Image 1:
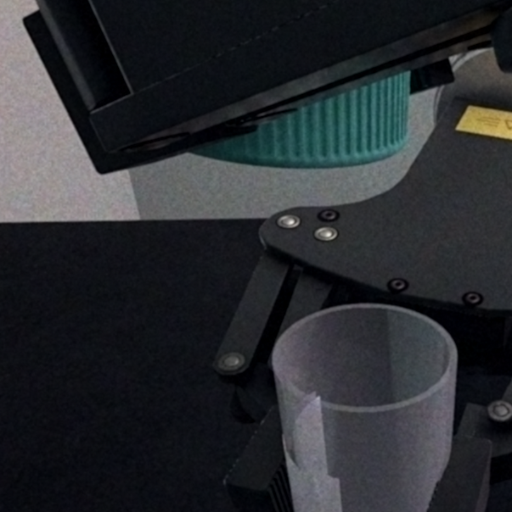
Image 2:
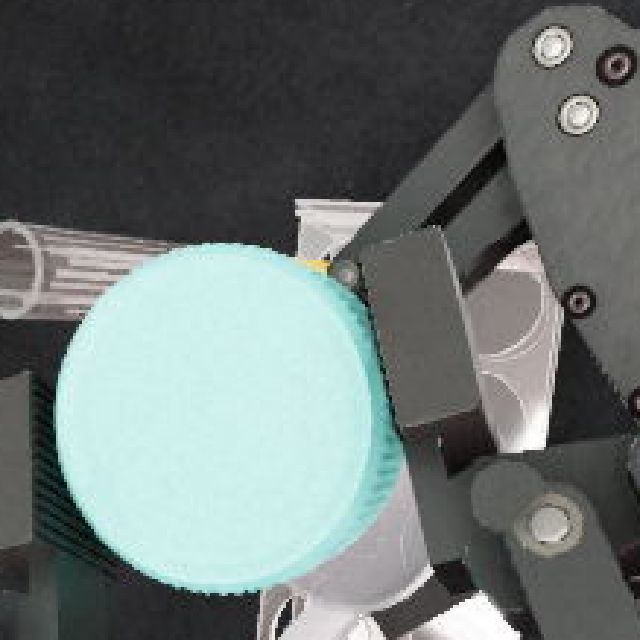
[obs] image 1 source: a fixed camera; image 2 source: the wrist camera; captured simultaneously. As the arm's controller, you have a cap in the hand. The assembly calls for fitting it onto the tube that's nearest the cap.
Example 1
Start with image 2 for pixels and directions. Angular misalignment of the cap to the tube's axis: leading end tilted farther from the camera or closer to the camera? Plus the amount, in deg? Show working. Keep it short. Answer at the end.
If it were straight, the cap would be seen about 21° from end-on
It's seen about 16° from end-on
Its rear end leans 21 - 16 = 5° closer to the camera, so its leading end points farther from the camera
So: Farther, 5°
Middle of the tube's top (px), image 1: x=367, y=352
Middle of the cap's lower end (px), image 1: x=279, y=125
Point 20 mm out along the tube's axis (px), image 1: x=363, y=236
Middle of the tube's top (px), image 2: x=346, y=513
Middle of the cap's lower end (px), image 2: x=249, y=418
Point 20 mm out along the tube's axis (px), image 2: x=304, y=534
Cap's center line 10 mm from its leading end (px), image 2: x=220, y=419
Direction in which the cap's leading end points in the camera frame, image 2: [0.27, -0.04, 0.96]
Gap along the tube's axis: 31.4 mm
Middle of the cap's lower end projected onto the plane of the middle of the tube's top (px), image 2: x=328, y=413
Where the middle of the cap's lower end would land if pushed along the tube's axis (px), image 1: x=300, y=318
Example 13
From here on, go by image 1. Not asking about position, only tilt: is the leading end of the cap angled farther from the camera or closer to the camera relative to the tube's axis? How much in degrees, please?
Closer, 3°
